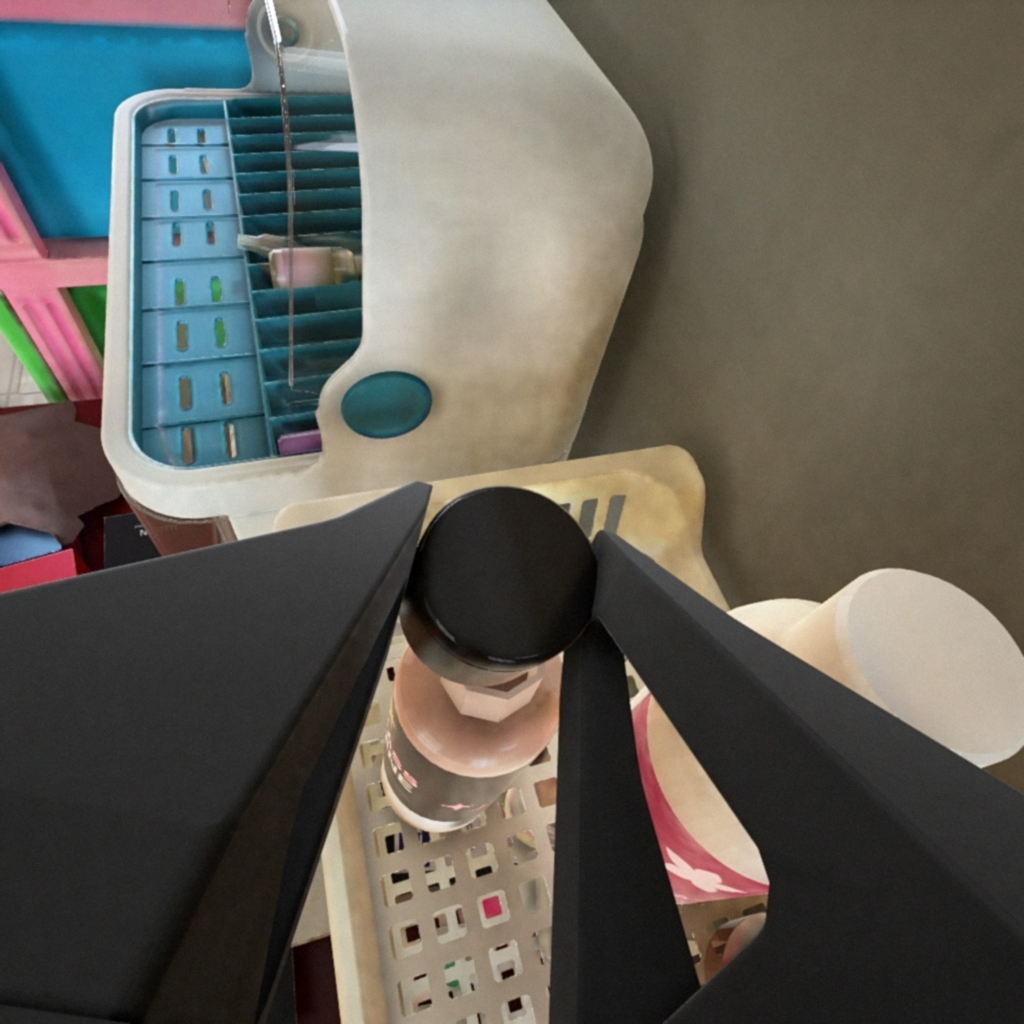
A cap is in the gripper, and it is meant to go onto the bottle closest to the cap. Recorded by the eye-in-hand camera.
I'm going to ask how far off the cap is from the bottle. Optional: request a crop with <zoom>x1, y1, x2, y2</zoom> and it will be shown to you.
<zoom>250, 420, 620, 790</zoom>
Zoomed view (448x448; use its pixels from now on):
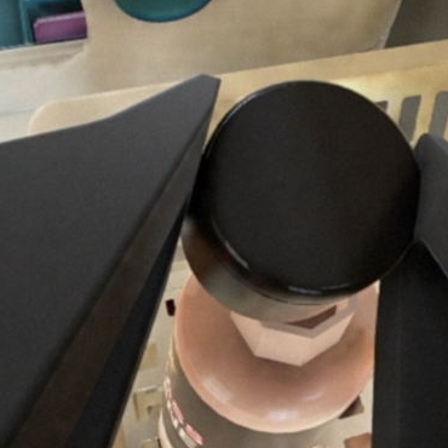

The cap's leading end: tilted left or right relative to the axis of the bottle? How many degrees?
Left, 7°

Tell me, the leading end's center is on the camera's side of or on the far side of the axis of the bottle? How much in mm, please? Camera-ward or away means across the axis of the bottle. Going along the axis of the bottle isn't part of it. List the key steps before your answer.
Leading end at (277, 223), bottle at (300, 274)
Gap along the axis ≈ 26.6 mm
Pushed straight on, it lands at (261, 292)
Its miss has a component of 28.2 px towards the camera
Scale that way ≈ 5.71 px/mm
Offset = 28.2 / 5.71 = 4.9 mm
Answer: Camera's side, 4.9 mm

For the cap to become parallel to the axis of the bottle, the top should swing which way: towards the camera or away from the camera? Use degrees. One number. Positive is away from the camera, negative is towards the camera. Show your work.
Leading end at (277, 223)
10 mm back along its center line: (292, 203)
If it were straight, that would be at (286, 188)
The difference has a component of 11.3 px towards the camera
At about 7.09 px/mm, that's 11.3 / 7.09 = 1.6 mm
Its top leans asin(1.6 / 10) = 9° that way, so its leading end points away from the camera
Answer: 9
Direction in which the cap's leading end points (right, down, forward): [-0.23, 0.38, 0.90]
